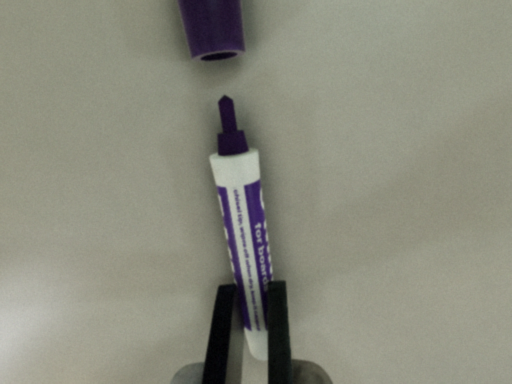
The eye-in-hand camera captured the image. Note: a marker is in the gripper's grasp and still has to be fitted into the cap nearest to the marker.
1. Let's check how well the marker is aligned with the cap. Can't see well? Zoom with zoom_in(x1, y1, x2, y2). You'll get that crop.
zoom_in(140, 20, 300, 180)
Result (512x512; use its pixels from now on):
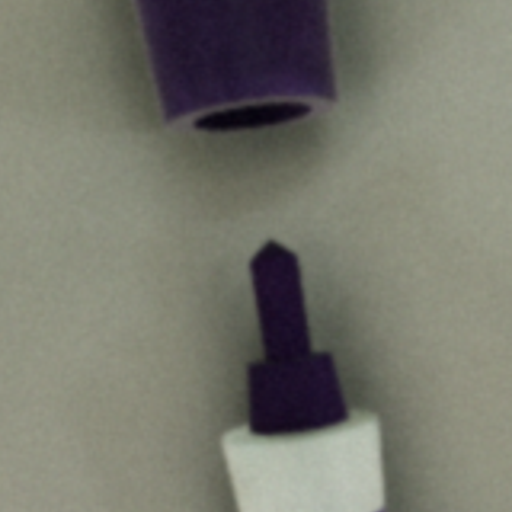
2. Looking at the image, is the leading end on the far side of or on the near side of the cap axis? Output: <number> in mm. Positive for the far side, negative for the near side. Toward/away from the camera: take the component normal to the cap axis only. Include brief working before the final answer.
Leading end at (269, 237), cap at (252, 117)
Gap along the axis ≈ 10.5 mm
Pushed straight in, it lands at (250, 122)
Its miss has a component of 4.6 px to the far side
Scale that way ≈ 1.94 px/mm
Offset = 4.6 / 1.94 = 2.4 mm
So: 2.4
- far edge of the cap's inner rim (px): (254, 127)
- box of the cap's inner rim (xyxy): [193, 102, 312, 130]
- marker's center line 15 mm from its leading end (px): (293, 386)
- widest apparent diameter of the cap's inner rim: 120 px
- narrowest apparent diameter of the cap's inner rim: 22 px
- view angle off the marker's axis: 86°
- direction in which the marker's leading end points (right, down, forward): [-0.13, -0.94, -0.32]
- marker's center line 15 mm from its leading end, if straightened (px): (295, 386)
